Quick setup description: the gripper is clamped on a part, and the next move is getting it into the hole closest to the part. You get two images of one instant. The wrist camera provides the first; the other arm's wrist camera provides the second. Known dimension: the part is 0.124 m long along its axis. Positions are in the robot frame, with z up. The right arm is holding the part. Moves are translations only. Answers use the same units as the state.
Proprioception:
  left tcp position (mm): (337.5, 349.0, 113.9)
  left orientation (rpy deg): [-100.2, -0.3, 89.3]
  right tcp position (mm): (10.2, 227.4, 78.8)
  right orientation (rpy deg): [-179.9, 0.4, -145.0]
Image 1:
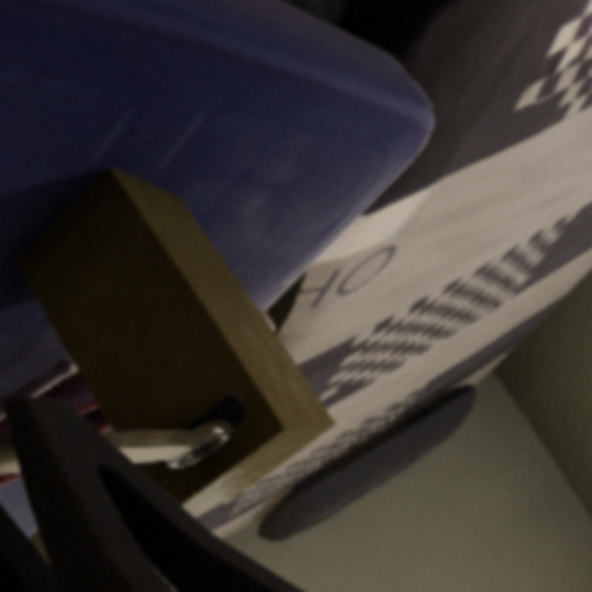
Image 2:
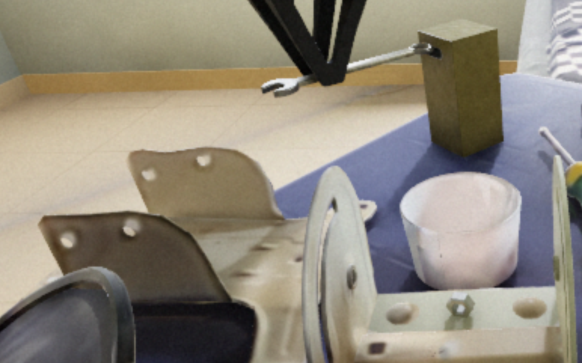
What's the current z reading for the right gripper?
78.8
